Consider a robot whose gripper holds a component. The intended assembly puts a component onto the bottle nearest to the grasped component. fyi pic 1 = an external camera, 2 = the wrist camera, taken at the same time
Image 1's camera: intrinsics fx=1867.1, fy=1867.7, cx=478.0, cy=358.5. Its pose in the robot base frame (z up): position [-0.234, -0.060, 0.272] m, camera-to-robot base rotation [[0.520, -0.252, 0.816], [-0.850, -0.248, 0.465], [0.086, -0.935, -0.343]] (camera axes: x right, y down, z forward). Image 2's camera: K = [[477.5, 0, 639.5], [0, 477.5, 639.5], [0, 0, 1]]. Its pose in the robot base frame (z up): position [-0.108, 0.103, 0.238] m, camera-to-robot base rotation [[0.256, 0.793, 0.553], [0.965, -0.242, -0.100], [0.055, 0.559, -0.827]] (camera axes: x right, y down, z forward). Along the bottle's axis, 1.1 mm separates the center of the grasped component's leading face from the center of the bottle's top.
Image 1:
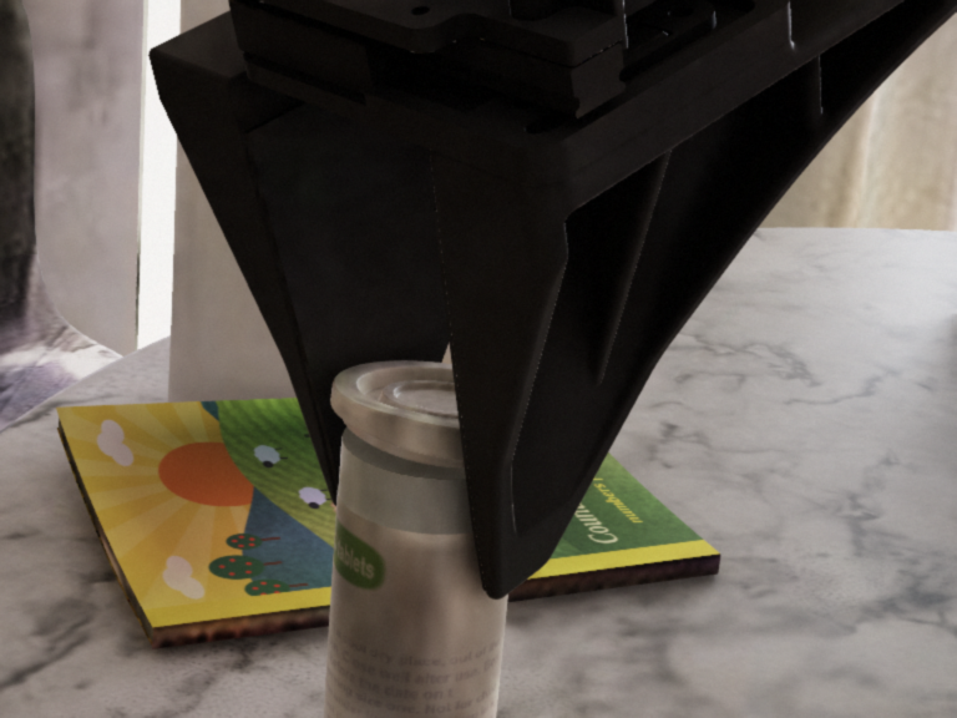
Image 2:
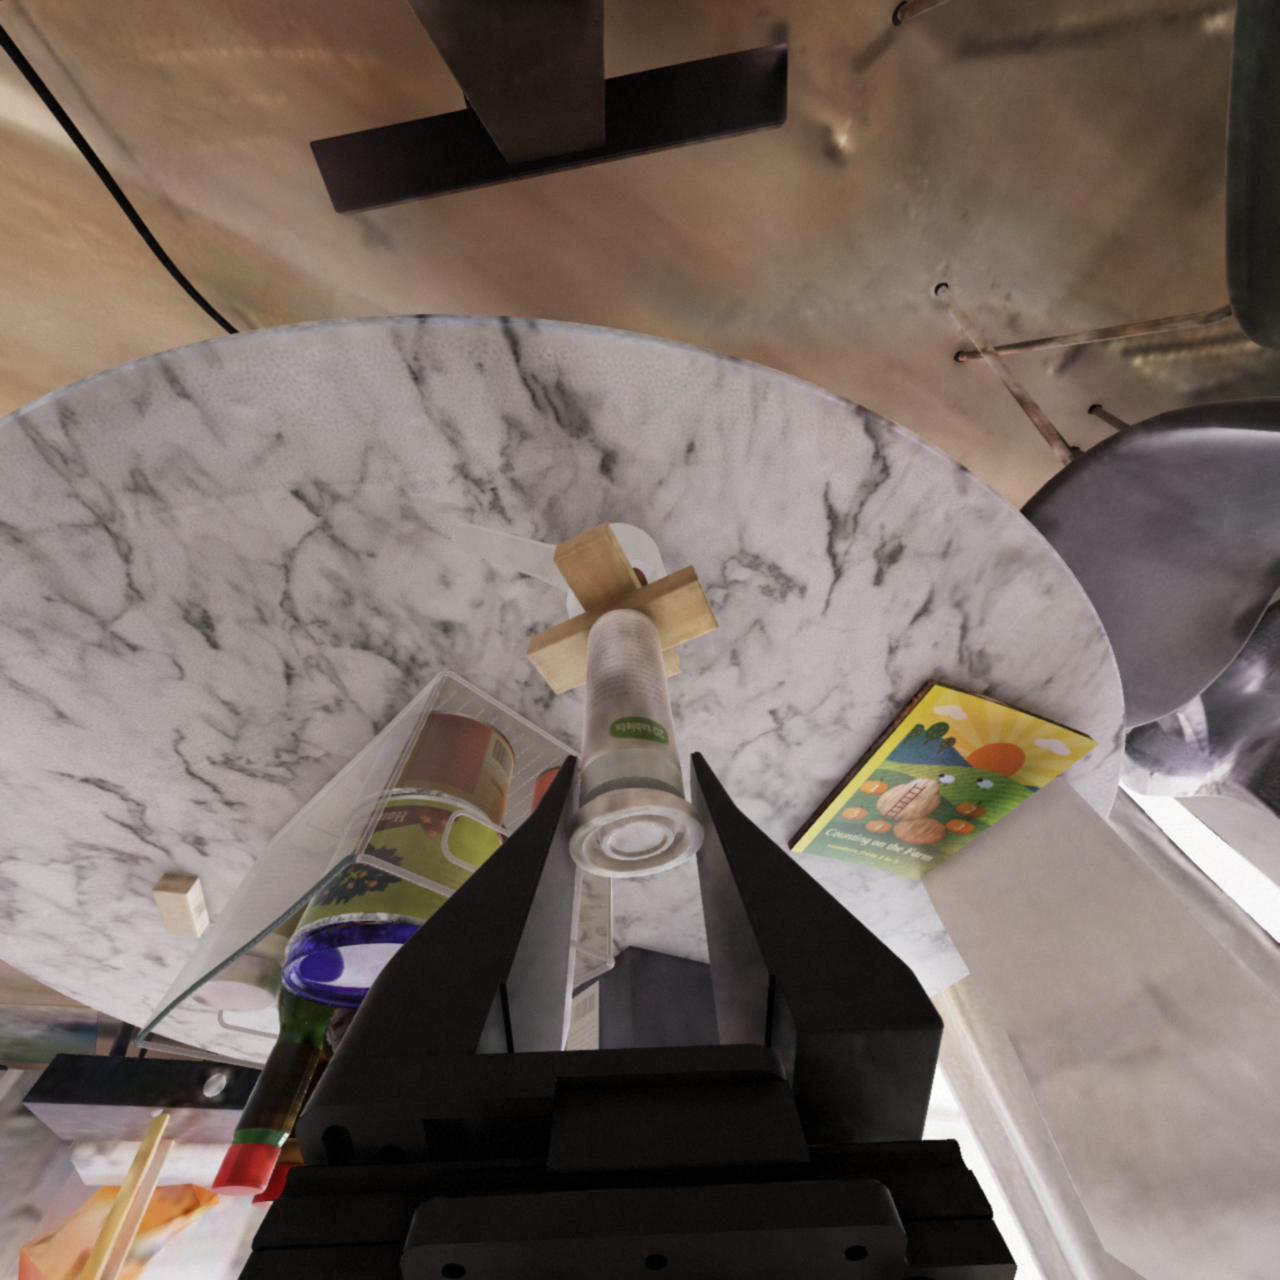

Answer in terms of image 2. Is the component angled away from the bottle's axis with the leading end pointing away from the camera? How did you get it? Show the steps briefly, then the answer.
Leading end at (635, 821)
10 mm back along its center line: (636, 858)
If it were straight, that would be at (637, 857)
The difference has a component of 1.1 px away from the camera
At about 2.36 px/mm, that's 1.1 / 2.36 = 0.5 mm
Its back end leans asin(0.5 / 10) = 3° that way, so its leading end points towards the camera
Answer: no

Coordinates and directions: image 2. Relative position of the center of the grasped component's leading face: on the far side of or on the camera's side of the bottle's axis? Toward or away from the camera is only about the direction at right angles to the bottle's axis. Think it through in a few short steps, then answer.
Image 2: leading end at (635, 821), bottle at (632, 812)
Image 1: leading end at (439, 431), bottle at (432, 441)
Let g be the gap along the axis, d the offset away from image 2's camera, and s the offset to the right in image 2
s ≈ 0.6 mm
In image 2 it looks 2.1 mm out along the axis: 0.81 g + 0.59 d = 2.1
In image 1 it looks 1.1 mm across the axis (right is positive): 0.7 d - 0.71 s = 1.1
Solving: g = 1.0 mm, d = 2.2 mm
Answer: far side

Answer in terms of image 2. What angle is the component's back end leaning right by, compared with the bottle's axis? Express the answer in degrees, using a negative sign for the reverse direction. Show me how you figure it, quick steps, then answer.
Leading end at (635, 821)
10 mm back along its center line: (636, 858)
If it were straight, that would be at (637, 857)
The difference has a component of 1.1 px left
At about 4.13 px/mm, that's 1.1 / 4.13 = 0.3 mm
Its back end leans asin(0.3 / 10) = 2° that way, so its leading end points right
Answer: -2
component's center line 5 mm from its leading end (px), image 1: (444, 401)
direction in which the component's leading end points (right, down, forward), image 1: [-0.14, 0.93, 0.33]
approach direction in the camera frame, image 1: [-0.09, 0.94, 0.34]
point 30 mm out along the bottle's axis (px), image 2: (638, 937)
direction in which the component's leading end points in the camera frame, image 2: [-0.03, -0.60, 0.80]
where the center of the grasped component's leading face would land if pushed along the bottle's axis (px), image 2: (635, 817)
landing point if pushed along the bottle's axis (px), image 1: (439, 437)

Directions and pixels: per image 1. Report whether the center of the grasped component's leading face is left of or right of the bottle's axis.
right
